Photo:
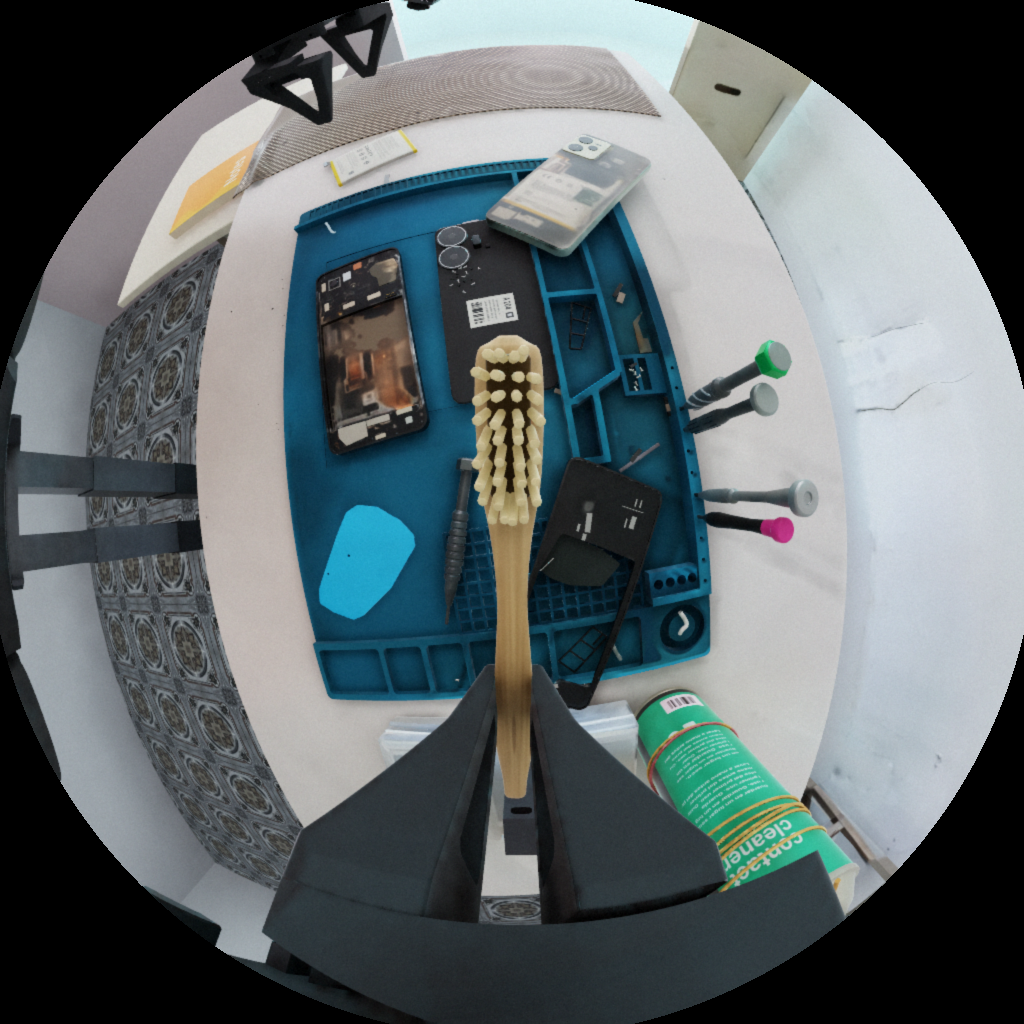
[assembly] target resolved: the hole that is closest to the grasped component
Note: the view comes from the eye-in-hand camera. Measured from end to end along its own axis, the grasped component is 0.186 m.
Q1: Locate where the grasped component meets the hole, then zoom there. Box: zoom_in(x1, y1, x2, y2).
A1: zoom_in(410, 680, 590, 860)
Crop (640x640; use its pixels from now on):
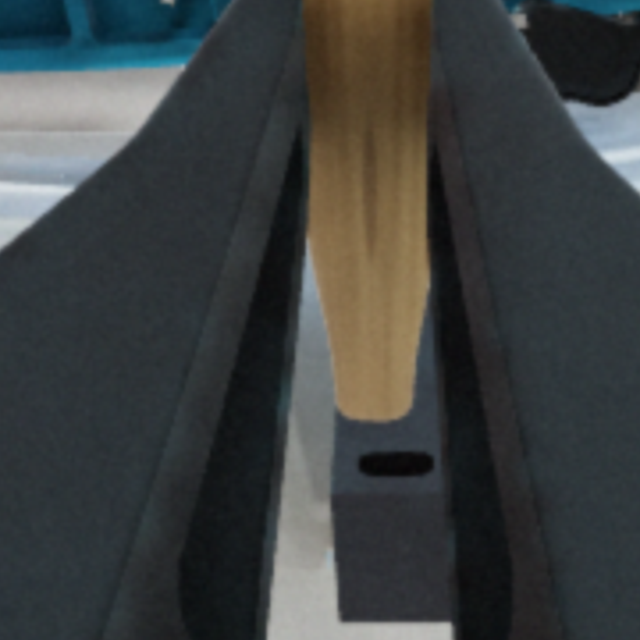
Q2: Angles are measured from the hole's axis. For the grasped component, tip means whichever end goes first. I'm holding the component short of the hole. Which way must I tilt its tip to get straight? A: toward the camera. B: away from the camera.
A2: A
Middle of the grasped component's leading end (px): (374, 413)
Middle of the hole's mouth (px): (396, 464)
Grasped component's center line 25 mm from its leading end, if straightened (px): (370, 287)
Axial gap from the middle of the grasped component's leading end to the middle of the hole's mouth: 22 mm
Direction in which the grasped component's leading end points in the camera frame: [0.01, 0.89, 0.45]
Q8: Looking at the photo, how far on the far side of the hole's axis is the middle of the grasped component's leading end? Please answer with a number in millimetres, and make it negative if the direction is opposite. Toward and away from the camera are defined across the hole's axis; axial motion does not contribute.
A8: -9
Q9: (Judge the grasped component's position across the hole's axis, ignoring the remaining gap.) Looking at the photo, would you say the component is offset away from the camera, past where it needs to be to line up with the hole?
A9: No
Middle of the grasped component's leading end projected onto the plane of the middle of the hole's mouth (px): (378, 506)
